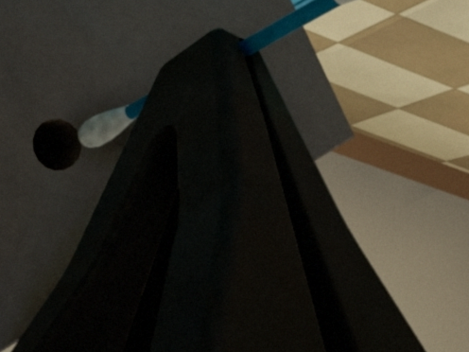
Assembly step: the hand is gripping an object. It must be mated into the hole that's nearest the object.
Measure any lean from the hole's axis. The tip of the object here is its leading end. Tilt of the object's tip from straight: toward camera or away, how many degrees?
Toward, 9°

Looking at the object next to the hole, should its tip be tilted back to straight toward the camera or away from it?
Its tip should be tilted back away from the camera.

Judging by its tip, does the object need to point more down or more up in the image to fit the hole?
up

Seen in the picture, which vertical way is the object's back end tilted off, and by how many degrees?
Up, 6°

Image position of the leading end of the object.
[84, 138]

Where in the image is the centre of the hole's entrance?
[57, 144]

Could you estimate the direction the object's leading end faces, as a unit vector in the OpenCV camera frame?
[-0.55, 0.32, 0.77]

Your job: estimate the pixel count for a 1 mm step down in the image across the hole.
5.7

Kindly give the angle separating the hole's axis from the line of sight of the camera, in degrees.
24 deg

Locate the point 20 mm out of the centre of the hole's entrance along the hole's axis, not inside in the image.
[106, 127]

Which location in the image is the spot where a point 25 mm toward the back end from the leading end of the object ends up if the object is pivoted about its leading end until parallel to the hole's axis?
[154, 114]

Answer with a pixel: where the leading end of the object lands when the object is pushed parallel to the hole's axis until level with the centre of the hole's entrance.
[59, 146]
